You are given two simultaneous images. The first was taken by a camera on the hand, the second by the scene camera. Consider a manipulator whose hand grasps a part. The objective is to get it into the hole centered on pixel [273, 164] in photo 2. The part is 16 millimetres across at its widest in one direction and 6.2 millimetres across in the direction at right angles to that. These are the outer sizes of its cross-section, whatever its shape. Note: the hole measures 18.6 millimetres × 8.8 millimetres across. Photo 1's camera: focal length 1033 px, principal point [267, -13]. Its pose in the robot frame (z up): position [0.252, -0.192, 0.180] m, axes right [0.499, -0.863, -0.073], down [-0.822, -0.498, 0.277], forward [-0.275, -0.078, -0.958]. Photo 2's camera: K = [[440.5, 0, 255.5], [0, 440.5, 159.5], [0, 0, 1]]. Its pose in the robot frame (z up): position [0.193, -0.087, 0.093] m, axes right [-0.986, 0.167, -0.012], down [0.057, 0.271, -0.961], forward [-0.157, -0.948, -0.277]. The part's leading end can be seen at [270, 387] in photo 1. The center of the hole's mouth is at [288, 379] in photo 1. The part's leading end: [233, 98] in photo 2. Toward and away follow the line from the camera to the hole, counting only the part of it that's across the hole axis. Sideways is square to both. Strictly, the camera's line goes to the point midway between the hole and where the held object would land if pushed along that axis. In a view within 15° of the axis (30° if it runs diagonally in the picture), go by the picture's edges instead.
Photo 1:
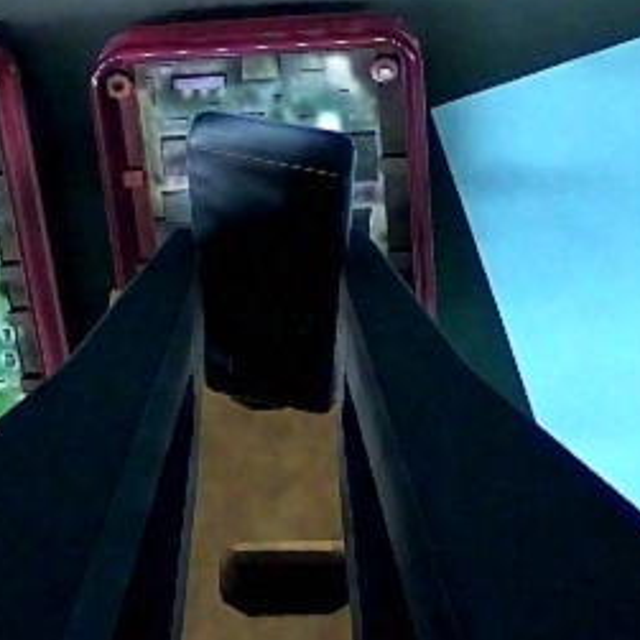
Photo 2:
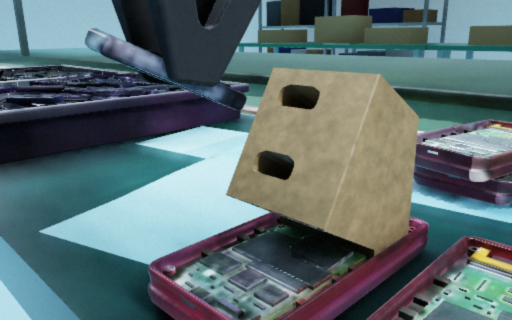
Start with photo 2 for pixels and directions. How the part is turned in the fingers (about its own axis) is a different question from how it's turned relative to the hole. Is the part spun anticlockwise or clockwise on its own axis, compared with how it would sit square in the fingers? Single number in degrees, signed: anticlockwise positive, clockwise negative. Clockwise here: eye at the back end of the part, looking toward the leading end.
-13
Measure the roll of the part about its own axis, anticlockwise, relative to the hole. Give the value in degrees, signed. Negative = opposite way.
-12
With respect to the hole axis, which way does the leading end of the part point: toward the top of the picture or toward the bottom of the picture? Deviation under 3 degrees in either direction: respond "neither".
Up
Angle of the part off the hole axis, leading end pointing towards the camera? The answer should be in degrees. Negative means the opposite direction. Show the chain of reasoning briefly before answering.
If it were straight, the part would be seen about 50° from end-on
It's seen about 55° from end-on
Its back end leans 55 - 50 = 5° further from the camera, so its leading end points nearer to the camera
Answer: +5
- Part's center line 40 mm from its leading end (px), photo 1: [270, 176]
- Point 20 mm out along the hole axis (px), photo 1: [273, 318]
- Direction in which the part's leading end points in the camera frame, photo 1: [0.00, 0.76, 0.65]
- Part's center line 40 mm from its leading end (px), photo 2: [115, 48]
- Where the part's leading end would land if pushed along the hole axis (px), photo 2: [283, 130]
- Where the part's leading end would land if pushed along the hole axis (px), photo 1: [294, 470]
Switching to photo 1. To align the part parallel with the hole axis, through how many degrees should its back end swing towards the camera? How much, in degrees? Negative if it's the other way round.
+4
